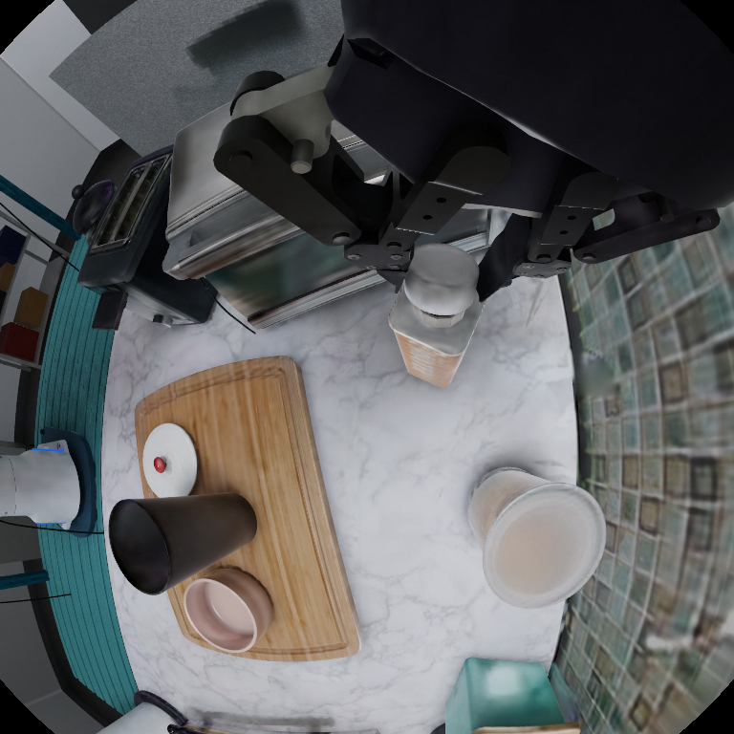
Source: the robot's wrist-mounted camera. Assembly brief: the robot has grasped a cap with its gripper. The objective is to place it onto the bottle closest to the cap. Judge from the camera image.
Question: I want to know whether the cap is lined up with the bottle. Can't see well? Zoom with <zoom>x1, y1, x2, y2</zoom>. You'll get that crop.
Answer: <zoom>360, 220, 500, 360</zoom>
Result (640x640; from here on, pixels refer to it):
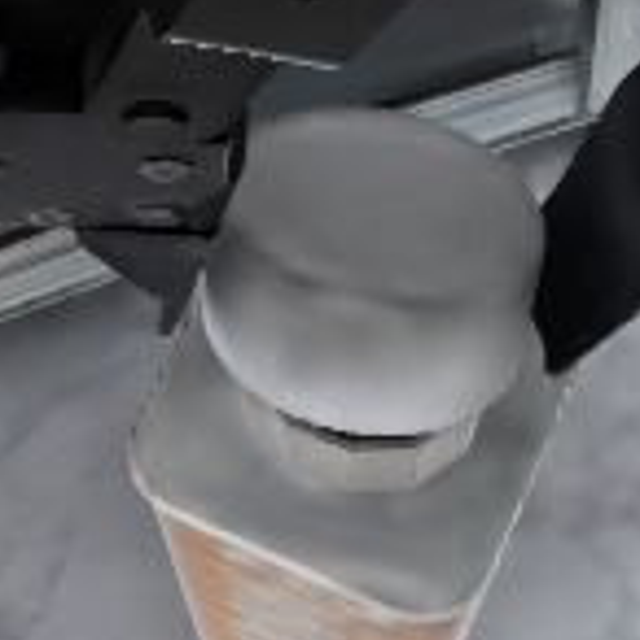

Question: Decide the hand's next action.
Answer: Swing the cap's rear end 5° left and 23° toward the camera, pivoting on its leading end. Shift the cap 1.3 mm right and 6.5 mm away from the camera. Then guide it straight on.
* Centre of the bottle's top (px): (371, 333)
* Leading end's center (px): (362, 322)
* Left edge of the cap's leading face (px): (200, 301)
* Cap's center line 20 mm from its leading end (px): (382, 202)
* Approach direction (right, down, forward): [0.18, 0.22, 0.96]
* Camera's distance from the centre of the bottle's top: 21.9 cm
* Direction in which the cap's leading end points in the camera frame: [0.03, 0.56, 0.83]
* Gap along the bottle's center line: 17.1 mm
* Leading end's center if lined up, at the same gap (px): (374, 279)
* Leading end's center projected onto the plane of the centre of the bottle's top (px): (359, 374)
